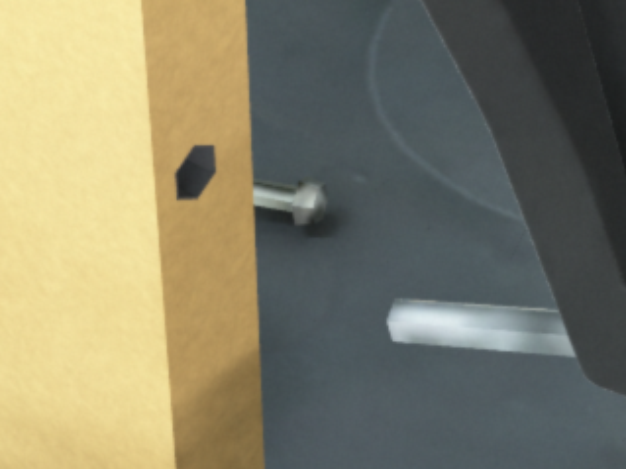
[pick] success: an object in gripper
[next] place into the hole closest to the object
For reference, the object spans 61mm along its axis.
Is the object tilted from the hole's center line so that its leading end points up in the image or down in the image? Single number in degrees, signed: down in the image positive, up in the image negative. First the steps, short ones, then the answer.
Leading end at (399, 320)
20 mm back along its center line: (555, 332)
If it were straight, that would be at (544, 392)
The difference has a component of 58.5 px up in the image
At about 9.22 px/mm, that's 58.5 / 9.22 = 6.3 mm
Its rear end leans asin(6.3 / 20) = 18° that way, so its leading end points down in the image
Final answer: 18
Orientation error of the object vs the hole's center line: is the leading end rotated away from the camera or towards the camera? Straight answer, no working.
Away
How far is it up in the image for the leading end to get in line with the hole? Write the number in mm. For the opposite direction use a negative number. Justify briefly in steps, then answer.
Leading end at (399, 320), hole at (195, 172)
Gap along the axis ≈ 33.6 mm
Pushed straight in, it lands at (177, 210)
Its miss has a component of 41.4 px down in the image
Scale that way ≈ 8.37 px/mm
Offset = 41.4 / 8.37 = 4.9 mm
Final answer: 4.9
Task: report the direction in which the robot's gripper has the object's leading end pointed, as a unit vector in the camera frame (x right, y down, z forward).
[-0.81, -0.10, 0.58]
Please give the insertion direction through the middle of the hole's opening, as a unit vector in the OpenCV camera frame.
[-0.76, -0.42, 0.49]
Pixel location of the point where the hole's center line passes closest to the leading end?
(418, 280)
